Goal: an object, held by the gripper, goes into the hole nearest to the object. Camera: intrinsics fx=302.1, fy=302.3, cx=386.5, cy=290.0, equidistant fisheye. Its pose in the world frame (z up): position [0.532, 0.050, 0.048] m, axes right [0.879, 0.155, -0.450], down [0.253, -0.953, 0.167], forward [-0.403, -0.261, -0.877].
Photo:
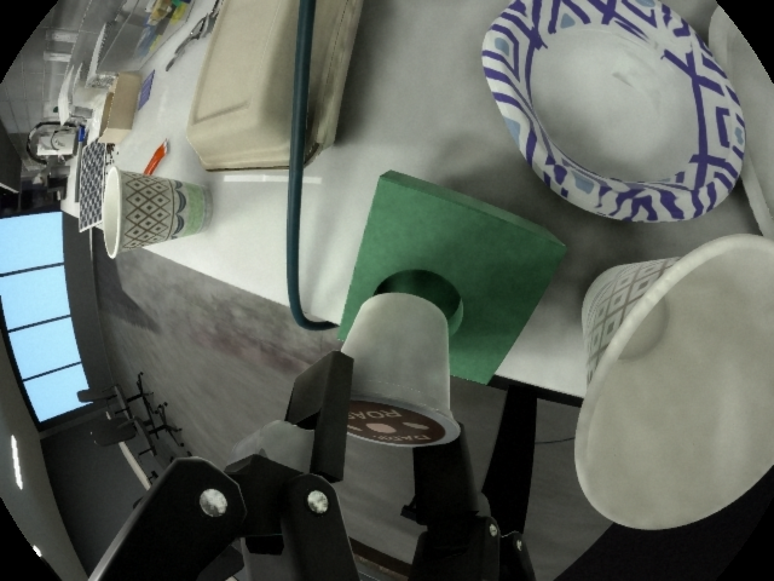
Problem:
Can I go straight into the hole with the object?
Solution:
Not yet. Tilt the object's back end 18.7° closer to the camera, pivoting on its leading end. Shift the object 0.5 cm right and 0.3 cm farther from the camera. Then push it straight in.
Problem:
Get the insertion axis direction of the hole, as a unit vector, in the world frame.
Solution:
[-0.34, 0.23, -0.91]
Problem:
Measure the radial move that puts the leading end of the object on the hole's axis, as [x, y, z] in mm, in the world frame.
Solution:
[4.7, -2.9, -2.5]
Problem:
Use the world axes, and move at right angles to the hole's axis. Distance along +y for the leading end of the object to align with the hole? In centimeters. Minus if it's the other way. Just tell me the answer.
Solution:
-0.3
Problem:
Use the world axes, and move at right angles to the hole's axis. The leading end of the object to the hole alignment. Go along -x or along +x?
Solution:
+x
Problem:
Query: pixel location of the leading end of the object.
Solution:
(402, 323)
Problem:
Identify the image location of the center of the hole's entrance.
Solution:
(416, 311)
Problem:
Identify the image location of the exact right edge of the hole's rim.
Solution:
(462, 319)
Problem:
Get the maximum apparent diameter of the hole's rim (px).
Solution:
93 px
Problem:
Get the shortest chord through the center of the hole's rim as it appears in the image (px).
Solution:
78 px
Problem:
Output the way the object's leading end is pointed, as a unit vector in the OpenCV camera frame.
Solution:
[0.18, -0.71, 0.68]
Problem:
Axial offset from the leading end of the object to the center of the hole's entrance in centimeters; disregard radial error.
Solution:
1.6 cm
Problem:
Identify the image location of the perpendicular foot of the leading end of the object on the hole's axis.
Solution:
(414, 331)
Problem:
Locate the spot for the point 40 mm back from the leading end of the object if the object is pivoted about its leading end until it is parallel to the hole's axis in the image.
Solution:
(388, 395)
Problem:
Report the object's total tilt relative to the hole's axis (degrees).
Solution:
18.8°
